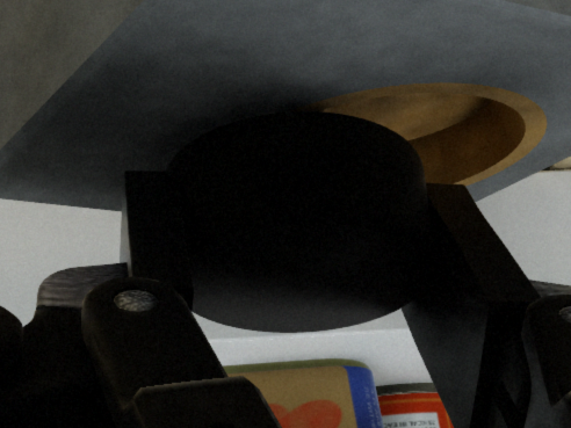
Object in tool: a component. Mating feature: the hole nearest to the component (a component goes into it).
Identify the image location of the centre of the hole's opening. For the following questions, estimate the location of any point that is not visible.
(379, 154)
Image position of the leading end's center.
(290, 182)
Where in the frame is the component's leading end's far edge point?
(303, 241)
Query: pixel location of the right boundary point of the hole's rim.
(525, 132)
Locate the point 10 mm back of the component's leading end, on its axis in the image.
(295, 241)
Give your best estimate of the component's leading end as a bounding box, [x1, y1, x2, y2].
[162, 110, 422, 242]
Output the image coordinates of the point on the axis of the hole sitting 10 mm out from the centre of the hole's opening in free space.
(390, 215)
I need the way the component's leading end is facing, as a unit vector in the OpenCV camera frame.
[0.02, -0.83, 0.56]
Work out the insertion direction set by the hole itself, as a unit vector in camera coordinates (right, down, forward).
[-0.07, -0.91, 0.42]
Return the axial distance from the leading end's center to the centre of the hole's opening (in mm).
5.0
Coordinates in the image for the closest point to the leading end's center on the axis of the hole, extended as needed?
(384, 184)
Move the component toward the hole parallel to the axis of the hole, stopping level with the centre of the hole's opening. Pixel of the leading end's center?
(286, 152)
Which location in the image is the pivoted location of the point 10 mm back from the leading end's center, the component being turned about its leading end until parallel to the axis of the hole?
(300, 245)
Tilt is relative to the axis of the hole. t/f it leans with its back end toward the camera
true
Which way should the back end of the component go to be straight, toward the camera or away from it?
Away from the camera, by 10°.
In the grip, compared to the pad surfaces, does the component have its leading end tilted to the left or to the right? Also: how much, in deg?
0 degrees
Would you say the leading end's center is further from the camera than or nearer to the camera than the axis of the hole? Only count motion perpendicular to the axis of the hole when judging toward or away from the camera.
nearer
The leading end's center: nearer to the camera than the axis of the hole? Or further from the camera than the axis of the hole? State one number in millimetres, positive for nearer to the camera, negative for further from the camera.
6.9
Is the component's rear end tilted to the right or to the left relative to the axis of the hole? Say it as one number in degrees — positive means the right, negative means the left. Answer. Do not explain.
-3
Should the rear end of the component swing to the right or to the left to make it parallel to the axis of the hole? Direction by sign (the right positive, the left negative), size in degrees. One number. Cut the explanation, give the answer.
3
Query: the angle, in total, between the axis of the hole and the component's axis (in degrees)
11
